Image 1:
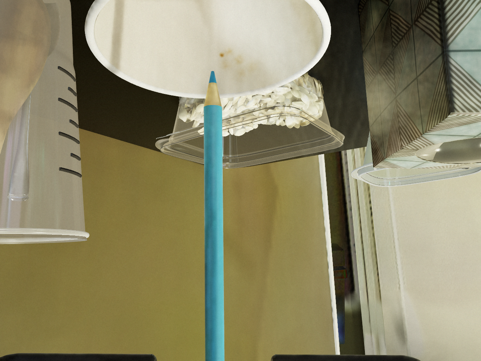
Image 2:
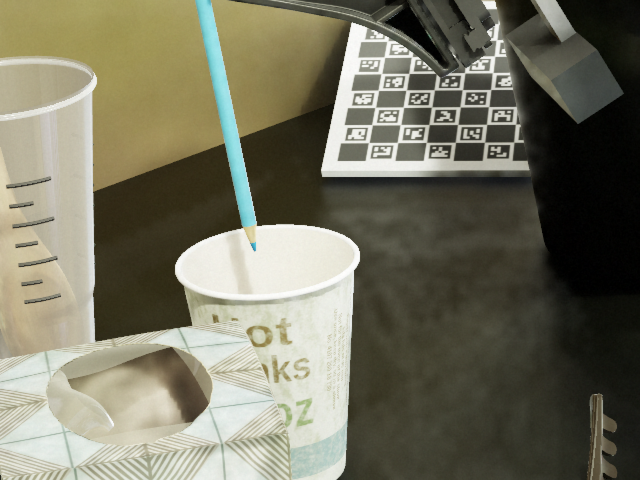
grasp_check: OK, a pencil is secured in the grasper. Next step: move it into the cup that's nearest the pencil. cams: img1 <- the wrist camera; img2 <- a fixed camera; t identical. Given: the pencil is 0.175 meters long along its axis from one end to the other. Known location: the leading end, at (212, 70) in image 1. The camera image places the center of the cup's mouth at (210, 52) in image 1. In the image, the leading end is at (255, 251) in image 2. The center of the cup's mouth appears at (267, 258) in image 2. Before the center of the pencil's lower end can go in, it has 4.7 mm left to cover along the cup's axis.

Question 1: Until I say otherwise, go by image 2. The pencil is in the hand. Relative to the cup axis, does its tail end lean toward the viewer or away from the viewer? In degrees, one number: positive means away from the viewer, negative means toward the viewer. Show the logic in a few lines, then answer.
If it were straight, the pencil would be seen about 68° from end-on
It's seen about 68° from end-on
Its tail end leans 68 - 68 = 0°
So: 0
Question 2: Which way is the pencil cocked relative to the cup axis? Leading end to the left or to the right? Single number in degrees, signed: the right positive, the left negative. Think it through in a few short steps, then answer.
Leading end at (255, 251)
50 mm back along its center line: (234, 155)
If it were straight, that would be at (246, 153)
The difference has a component of 11.1 px to the left
At about 2.12 px/mm, that's 11.1 / 2.12 = 5.2 mm
Its tail end leans asin(5.2 / 50) = 6° that way, so its leading end points to the right
So: 6
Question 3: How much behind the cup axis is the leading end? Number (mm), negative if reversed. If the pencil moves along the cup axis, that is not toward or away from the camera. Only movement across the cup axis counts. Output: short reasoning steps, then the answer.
Image 2: leading end at (255, 251), cup at (267, 258)
Image 1: leading end at (212, 70), cup at (210, 52)
Let g be the gap along the axis, d the offset away from image 2's camera, and s the offset to the right in image 2
s ≈ -5.6 mm
In image 2 it looks 3.9 mm out along the axis: 0.92 g + 0.38 d = 3.9
In image 1 it looks 0.6 mm across the axis (right is positive): -1.0 d + 0.07 s = 0.6
Solving: g = 4.6 mm, d = -1.0 mm
So: -1.0
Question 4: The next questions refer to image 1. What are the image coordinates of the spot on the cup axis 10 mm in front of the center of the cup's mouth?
(211, 77)
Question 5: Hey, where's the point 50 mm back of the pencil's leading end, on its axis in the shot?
(213, 199)
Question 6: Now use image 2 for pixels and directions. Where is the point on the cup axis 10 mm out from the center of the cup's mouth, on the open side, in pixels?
(265, 239)
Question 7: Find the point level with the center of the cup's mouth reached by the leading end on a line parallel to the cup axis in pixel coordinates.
(255, 260)
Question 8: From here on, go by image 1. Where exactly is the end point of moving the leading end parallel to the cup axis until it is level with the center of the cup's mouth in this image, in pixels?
(212, 59)
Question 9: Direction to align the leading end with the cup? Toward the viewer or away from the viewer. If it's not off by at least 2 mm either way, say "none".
toward
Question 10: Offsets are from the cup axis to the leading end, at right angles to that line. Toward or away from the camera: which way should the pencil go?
Toward the camera
